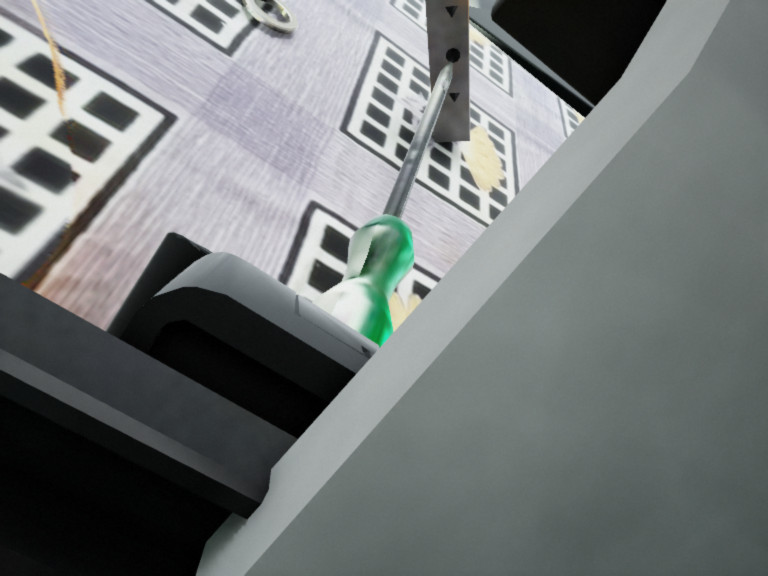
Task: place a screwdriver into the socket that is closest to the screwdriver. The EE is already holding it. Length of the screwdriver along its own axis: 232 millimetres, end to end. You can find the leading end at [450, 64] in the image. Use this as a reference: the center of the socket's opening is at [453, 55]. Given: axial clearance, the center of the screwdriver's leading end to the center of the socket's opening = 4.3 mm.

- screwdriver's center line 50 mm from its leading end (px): [432, 104]
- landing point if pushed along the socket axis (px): [450, 60]
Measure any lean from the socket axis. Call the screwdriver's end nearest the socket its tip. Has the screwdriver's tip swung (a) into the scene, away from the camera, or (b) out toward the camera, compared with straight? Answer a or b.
a
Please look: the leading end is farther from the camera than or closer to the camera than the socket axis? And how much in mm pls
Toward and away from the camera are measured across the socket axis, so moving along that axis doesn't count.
farther, 2.7 mm
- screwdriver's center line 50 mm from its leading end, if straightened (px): [445, 109]
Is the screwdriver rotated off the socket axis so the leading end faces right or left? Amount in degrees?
right, 6.6°
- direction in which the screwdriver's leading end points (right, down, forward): [0.24, -0.65, 0.72]
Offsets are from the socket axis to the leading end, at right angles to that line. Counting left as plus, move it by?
-1.0 mm
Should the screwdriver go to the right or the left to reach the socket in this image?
The right
